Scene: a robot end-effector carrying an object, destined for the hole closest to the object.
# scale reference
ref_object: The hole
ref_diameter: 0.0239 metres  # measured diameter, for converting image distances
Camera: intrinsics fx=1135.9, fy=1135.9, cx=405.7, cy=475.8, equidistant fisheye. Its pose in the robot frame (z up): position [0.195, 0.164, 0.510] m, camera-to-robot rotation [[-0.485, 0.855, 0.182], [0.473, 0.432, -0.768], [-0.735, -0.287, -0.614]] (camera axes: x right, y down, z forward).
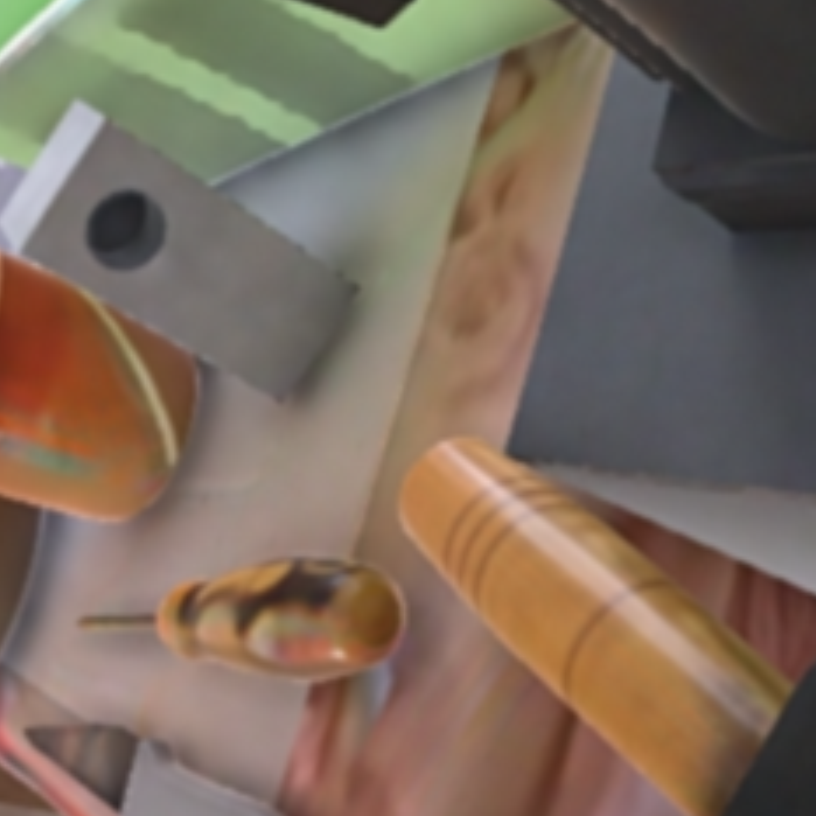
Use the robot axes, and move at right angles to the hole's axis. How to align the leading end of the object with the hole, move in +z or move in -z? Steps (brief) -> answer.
Move right ≈ -12.6 mm, along [-0.55, 0.00, -0.83]
Move down in the image ≈ -6.5 mm, along [0.83, 0.00, -0.55]
z: -12.6 × -0.83 + -6.5 × -0.55 = 14.0 mm
Answer: +z

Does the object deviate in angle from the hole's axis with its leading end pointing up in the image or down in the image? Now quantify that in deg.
Down, 1 degree

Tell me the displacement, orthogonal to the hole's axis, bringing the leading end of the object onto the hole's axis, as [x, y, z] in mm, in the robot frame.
[1.5, 0.0, 14.1]

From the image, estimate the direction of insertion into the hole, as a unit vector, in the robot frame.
[0.00, -1.00, 0.00]

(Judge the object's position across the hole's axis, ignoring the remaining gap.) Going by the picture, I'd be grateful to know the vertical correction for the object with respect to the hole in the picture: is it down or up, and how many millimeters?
Up, 6.5 mm

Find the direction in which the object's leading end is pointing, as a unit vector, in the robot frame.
[0.00, -1.00, -0.03]
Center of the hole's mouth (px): (126, 230)
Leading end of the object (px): (452, 492)
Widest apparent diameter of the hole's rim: 85 px
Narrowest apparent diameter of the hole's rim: 77 px
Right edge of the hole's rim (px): (166, 223)
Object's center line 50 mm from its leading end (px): (624, 646)
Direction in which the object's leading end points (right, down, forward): [-0.45, -0.42, 0.79]

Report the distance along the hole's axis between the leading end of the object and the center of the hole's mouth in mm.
Unclear at this size: roughly 147 to 181 mm. A closer look would help.
